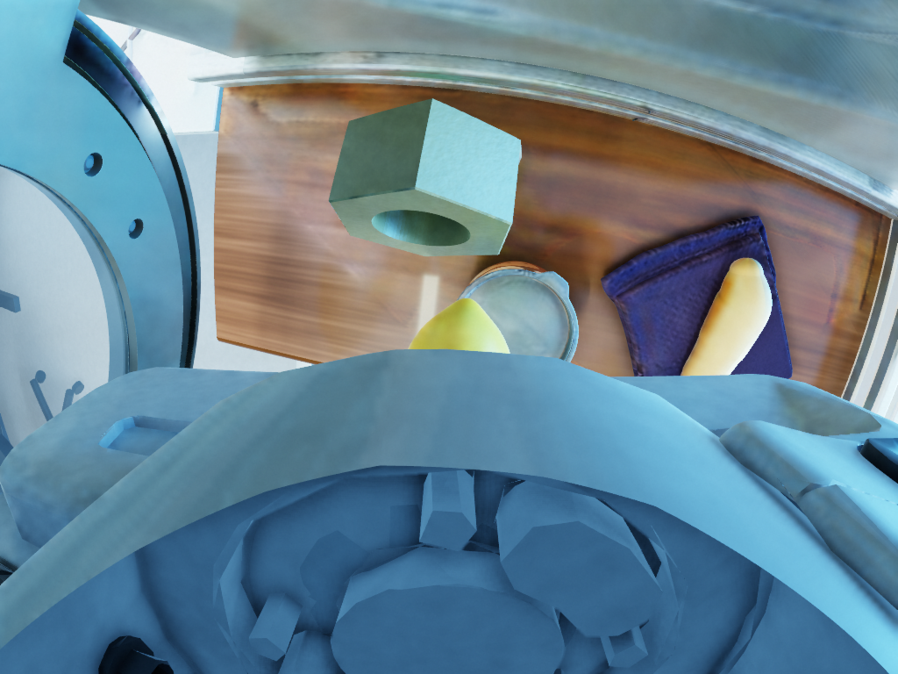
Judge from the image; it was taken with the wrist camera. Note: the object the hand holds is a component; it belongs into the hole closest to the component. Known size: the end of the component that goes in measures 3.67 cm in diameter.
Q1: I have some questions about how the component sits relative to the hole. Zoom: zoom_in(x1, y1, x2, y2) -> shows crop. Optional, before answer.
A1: zoom_in(320, 150, 670, 500)
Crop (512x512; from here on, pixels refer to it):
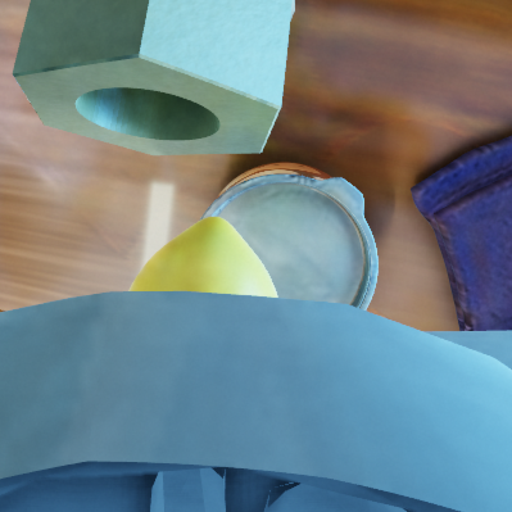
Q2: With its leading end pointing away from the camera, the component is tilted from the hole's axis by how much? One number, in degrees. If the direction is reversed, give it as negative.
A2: -2
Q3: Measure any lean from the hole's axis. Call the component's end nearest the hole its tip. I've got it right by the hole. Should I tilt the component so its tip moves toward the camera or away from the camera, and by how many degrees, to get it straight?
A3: Tip away from the camera, 2°
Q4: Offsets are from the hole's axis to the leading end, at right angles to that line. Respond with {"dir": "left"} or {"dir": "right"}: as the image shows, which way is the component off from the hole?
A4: {"dir": "right"}
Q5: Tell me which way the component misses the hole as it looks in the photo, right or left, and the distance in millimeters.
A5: Right, 21 millimeters
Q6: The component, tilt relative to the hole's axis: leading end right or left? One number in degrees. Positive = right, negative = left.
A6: 0
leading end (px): (216, 216)
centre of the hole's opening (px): (147, 116)
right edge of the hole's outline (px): (220, 127)
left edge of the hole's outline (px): (75, 107)
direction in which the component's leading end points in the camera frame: [0.13, -0.99, 0.07]
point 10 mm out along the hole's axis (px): (141, 152)
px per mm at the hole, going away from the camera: 1.3
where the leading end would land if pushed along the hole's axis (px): (228, 126)
